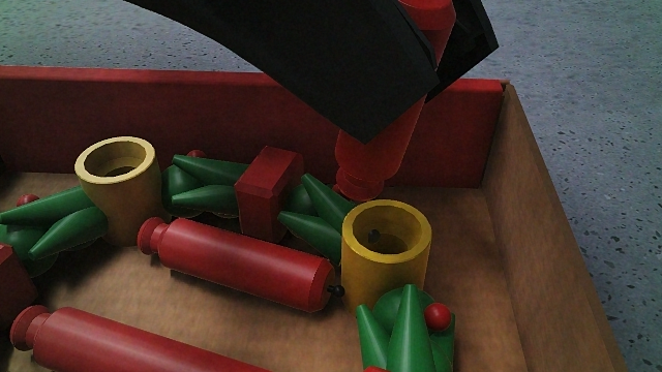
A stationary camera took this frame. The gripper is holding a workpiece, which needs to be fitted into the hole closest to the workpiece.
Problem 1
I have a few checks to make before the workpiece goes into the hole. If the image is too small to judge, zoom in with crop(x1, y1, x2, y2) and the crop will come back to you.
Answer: crop(260, 110, 490, 340)
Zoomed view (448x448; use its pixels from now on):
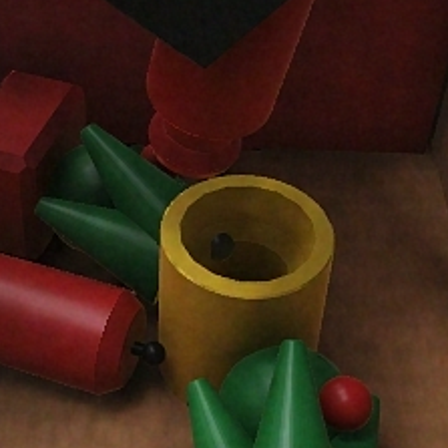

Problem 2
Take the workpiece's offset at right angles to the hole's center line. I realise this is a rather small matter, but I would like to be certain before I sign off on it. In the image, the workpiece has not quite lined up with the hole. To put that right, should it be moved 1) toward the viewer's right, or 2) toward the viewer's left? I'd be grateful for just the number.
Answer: 1

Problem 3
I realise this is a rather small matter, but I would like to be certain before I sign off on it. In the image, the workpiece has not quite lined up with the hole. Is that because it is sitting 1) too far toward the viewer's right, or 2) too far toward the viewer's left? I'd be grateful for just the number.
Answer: 2

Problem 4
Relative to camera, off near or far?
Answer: Far

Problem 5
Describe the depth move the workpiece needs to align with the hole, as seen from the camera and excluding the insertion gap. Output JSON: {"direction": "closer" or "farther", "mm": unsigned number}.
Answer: {"direction": "closer", "mm": 1.0}

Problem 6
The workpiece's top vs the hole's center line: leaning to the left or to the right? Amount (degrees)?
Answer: 10.6° right

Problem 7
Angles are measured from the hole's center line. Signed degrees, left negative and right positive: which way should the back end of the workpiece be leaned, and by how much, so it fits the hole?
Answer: -10.6°

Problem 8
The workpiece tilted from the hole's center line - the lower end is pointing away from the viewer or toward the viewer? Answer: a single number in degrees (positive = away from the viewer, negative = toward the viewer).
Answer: 5.9

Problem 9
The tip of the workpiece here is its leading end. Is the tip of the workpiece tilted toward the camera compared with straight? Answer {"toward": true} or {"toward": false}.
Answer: {"toward": false}
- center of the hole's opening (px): (247, 231)
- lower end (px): (192, 147)
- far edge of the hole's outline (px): (249, 186)
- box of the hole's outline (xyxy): [180, 186, 314, 281]
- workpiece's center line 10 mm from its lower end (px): (209, 93)
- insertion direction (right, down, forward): [0.00, 0.76, 0.65]
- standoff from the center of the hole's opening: 13.7 mm
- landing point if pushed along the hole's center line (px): (188, 221)
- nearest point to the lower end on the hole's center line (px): (254, 156)
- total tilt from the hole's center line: 12.1°
